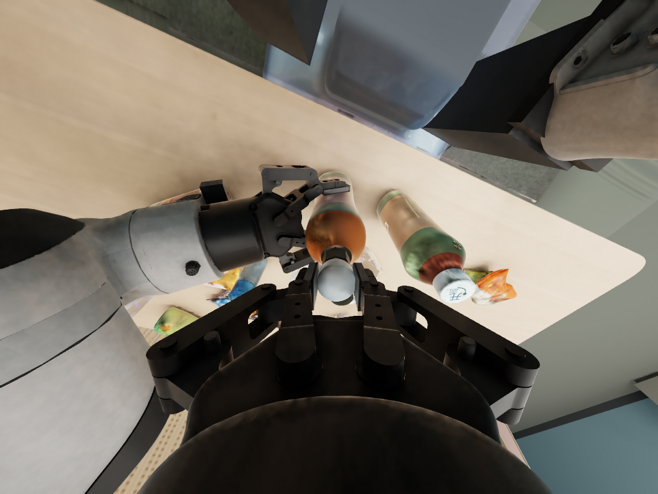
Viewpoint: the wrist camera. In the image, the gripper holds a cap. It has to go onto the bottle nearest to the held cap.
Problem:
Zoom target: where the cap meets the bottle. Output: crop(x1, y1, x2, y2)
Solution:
crop(290, 210, 390, 310)
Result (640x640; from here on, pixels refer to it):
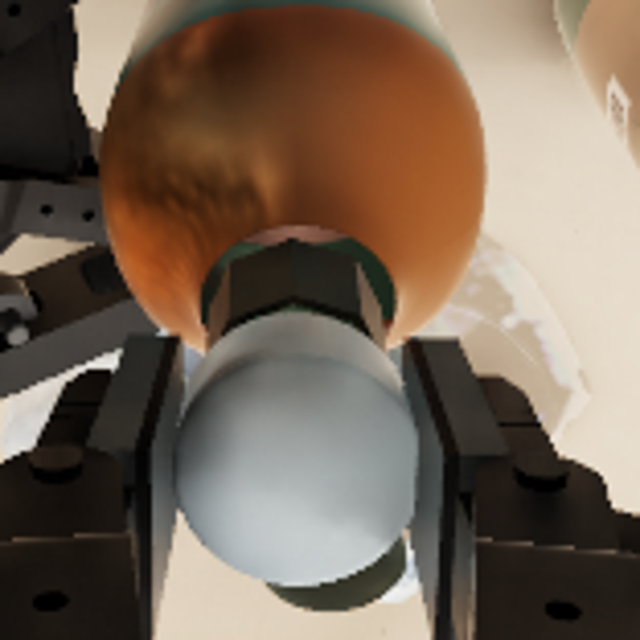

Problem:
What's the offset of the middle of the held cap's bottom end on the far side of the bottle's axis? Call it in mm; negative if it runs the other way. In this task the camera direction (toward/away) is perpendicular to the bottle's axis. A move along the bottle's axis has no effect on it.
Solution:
3.3

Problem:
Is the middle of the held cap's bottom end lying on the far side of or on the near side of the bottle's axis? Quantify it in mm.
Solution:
Far side, 3.3 mm

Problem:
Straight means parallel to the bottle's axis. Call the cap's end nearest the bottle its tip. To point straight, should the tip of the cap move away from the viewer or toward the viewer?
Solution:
toward

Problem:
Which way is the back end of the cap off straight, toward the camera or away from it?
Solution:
Toward the camera, by 19.4°.

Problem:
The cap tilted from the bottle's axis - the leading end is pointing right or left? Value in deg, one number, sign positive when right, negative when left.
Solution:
-0.1

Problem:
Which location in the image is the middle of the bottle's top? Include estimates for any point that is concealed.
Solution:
[296, 369]

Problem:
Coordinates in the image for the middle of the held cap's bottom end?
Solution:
[295, 418]

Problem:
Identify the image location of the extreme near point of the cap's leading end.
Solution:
[290, 310]

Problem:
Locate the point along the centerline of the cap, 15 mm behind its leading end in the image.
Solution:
[297, 467]

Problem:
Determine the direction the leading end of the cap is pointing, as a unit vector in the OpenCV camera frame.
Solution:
[0.02, -0.24, 0.97]

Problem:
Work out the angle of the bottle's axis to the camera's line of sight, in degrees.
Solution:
39.5 degrees

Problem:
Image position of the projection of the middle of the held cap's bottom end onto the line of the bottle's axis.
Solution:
[297, 398]

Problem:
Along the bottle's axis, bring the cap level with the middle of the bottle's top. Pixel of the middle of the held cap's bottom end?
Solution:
[293, 389]

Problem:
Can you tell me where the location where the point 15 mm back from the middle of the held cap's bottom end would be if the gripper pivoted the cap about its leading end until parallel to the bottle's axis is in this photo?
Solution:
[298, 502]

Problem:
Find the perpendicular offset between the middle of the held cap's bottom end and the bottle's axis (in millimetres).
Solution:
3.4 mm

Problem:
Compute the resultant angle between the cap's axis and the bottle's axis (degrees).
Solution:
19.4 degrees
